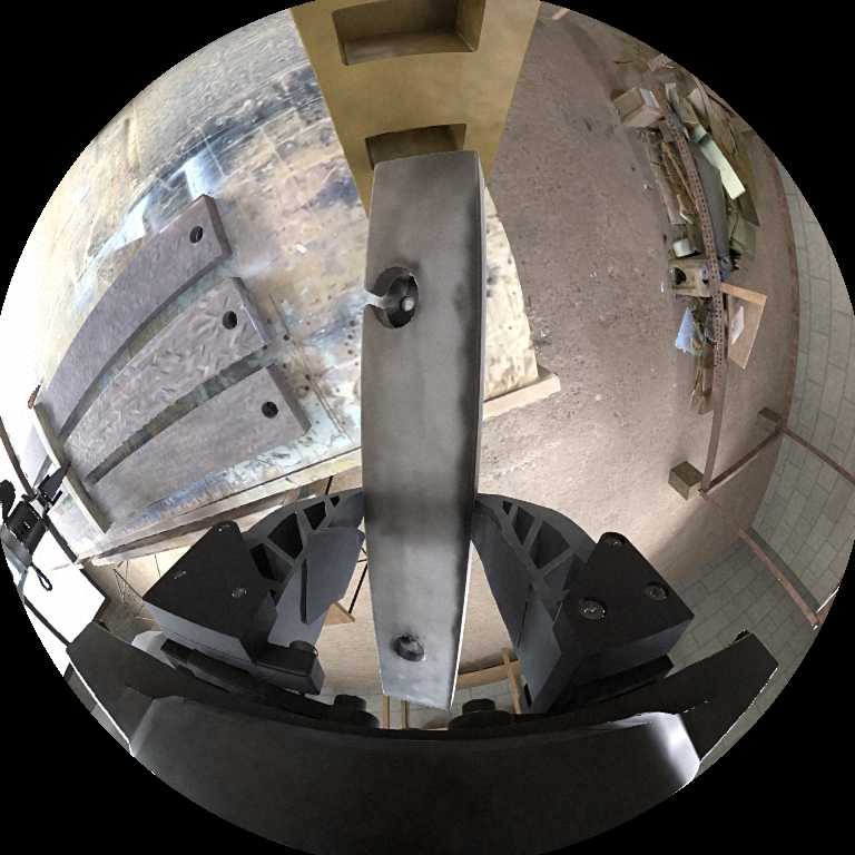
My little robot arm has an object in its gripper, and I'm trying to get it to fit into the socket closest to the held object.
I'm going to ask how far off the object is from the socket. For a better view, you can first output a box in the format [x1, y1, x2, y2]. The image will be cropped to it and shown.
[190, 70, 720, 600]
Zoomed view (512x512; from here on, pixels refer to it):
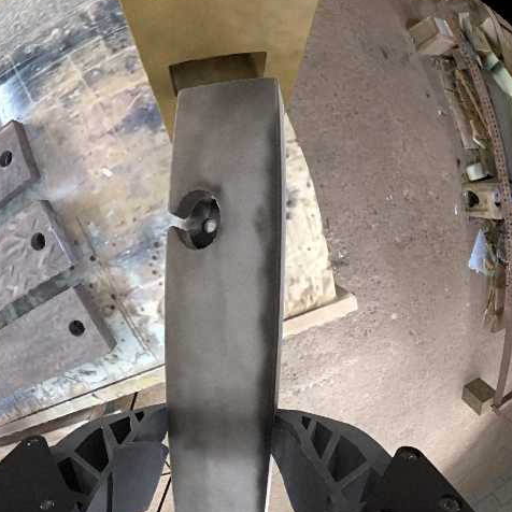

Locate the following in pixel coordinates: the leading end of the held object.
(231, 93)

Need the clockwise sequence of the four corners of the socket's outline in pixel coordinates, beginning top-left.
(166, 65), (267, 51), (262, 84), (175, 97)

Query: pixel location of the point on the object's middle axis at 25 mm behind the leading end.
(230, 139)

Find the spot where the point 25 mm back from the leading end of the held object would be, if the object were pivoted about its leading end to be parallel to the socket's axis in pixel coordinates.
(245, 137)

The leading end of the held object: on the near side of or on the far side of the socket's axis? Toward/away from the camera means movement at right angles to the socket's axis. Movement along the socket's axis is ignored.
Near side

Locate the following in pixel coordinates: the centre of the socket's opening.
(218, 73)

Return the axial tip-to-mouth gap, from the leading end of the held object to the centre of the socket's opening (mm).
19.4

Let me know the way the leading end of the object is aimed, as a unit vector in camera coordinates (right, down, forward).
[0.02, -0.98, -0.18]

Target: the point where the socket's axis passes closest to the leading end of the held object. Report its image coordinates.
(227, 100)

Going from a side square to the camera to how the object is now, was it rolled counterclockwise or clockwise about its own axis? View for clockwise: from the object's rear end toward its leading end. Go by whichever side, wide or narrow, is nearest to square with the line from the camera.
Counterclockwise

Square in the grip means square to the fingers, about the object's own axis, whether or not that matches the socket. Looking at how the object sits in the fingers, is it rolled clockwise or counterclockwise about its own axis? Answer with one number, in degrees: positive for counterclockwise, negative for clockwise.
16.4

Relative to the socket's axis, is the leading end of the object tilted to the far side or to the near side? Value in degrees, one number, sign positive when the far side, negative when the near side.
-1.3

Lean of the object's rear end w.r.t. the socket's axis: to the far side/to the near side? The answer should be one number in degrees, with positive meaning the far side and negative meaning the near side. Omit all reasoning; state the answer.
1.3

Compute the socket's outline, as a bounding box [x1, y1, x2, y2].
[166, 51, 267, 97]

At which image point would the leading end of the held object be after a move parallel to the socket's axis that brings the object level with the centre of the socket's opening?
(222, 66)

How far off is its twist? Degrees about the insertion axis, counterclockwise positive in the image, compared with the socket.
+16.6

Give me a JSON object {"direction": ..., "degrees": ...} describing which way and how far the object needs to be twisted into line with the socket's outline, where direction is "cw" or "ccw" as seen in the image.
{"direction": "cw", "degrees": 16.6}

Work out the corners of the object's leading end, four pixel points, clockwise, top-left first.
(177, 88), (274, 73), (281, 103), (197, 113)

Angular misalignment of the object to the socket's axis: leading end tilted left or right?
Right

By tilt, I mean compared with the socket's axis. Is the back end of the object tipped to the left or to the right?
left
